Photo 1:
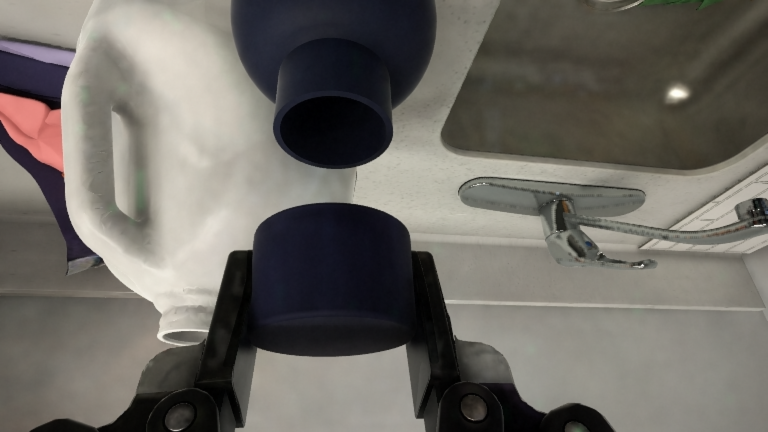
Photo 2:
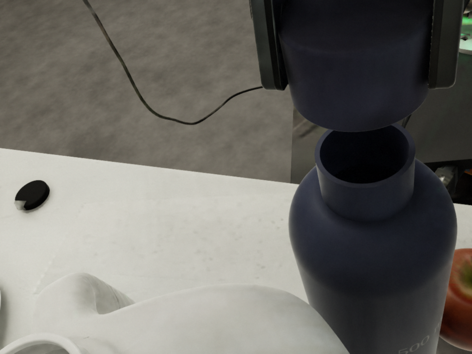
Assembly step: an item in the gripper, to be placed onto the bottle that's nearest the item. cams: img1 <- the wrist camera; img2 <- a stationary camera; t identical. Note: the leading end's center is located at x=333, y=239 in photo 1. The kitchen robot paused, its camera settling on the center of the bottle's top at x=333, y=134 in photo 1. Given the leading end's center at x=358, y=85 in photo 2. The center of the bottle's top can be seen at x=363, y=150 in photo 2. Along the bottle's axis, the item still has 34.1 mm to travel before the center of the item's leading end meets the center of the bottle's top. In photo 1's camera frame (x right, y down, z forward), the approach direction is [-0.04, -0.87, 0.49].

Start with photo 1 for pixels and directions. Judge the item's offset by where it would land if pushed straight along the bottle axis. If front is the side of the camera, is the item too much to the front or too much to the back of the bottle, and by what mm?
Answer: Too much to the back, 4.1 mm.

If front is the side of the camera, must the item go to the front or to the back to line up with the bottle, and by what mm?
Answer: To the front, 4.1 mm.

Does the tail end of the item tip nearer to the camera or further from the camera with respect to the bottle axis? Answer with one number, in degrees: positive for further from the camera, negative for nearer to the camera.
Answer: 0.4

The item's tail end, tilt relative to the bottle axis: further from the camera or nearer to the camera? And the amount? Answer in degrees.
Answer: 0.4° further

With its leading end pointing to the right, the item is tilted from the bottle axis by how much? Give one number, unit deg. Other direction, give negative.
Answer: -0.4

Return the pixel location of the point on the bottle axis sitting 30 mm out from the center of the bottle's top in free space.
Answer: x=332, y=219

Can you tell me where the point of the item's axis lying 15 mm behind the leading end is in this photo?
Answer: x=333, y=291

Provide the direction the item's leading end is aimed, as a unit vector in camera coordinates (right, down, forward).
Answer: [-0.05, -0.87, 0.48]

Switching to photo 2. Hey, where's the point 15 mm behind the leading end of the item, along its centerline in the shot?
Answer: x=355, y=45

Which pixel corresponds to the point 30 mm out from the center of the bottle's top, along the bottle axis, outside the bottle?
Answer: x=358, y=87

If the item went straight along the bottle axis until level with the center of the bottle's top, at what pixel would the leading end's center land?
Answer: x=363, y=158

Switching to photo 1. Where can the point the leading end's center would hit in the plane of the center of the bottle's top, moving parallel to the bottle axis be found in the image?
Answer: x=335, y=142
